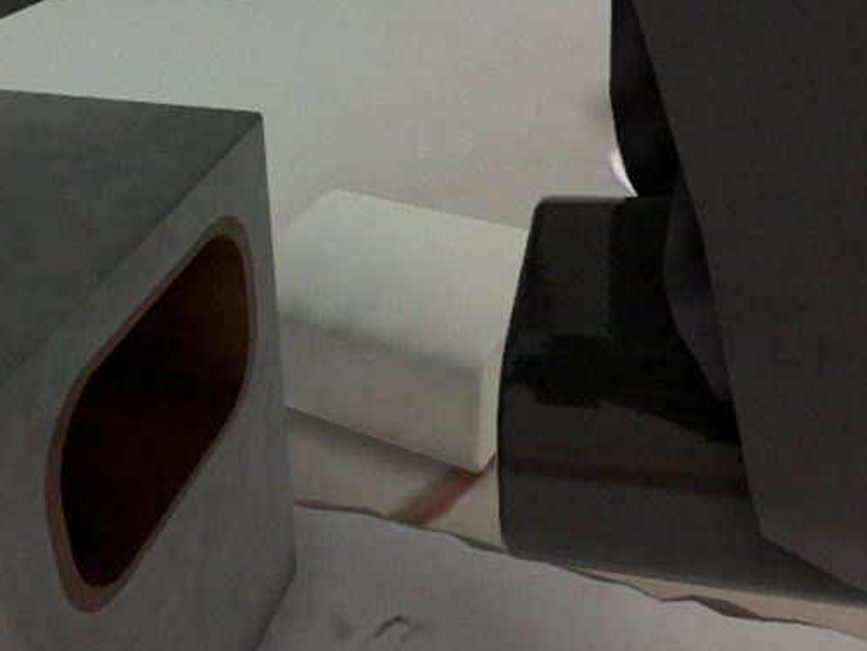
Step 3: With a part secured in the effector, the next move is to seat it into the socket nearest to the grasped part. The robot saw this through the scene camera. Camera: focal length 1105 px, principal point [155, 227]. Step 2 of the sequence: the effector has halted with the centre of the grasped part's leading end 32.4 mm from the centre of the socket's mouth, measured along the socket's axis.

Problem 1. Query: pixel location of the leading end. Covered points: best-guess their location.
[521, 360]

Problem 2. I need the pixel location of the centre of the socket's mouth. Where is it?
[169, 399]

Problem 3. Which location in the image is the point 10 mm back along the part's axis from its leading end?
[647, 370]

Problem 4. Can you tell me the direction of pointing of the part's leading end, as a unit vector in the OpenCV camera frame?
[-0.91, -0.03, 0.41]

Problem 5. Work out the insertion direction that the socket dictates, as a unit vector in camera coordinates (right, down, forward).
[-0.88, -0.13, 0.45]

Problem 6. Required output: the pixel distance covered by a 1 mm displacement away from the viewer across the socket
4.2

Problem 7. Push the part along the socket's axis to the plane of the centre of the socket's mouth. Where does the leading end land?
[187, 301]

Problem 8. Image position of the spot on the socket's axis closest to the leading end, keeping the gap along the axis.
[503, 473]

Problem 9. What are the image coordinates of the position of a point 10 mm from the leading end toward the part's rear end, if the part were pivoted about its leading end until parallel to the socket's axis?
[646, 383]

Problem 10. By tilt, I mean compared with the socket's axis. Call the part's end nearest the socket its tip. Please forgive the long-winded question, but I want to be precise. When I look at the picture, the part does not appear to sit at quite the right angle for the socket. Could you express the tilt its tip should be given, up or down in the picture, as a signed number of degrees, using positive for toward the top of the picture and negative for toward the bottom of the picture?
+6°

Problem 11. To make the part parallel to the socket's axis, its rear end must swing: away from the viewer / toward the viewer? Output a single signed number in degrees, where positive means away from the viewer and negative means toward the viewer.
-2

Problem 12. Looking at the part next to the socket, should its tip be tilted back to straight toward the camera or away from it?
Its tip should be tilted back away from the camera.

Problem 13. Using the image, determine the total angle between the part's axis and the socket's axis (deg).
6
